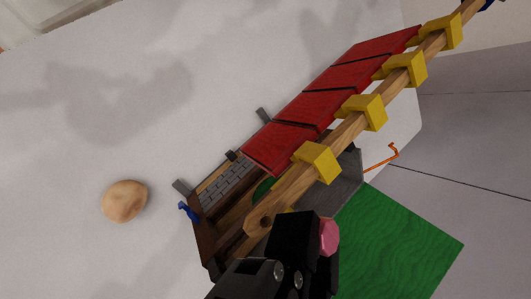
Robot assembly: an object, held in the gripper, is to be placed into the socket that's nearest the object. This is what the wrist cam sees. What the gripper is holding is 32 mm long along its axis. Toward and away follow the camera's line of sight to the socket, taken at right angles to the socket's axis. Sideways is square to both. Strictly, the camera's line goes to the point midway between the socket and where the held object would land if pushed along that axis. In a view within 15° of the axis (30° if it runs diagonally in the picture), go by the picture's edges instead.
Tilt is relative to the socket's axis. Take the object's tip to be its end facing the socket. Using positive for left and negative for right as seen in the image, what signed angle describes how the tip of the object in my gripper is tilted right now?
24°
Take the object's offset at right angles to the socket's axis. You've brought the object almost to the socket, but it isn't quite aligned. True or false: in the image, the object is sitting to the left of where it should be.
False
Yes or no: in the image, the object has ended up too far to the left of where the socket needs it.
No
